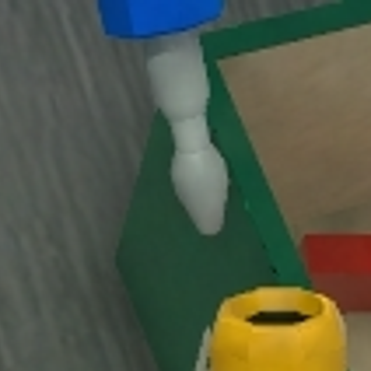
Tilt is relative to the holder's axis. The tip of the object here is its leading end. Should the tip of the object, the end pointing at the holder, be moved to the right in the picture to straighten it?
No

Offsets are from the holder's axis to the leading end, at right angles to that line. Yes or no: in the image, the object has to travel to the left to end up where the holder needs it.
No

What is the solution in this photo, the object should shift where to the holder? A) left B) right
B

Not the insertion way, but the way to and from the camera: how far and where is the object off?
3.8 mm too far from the camera
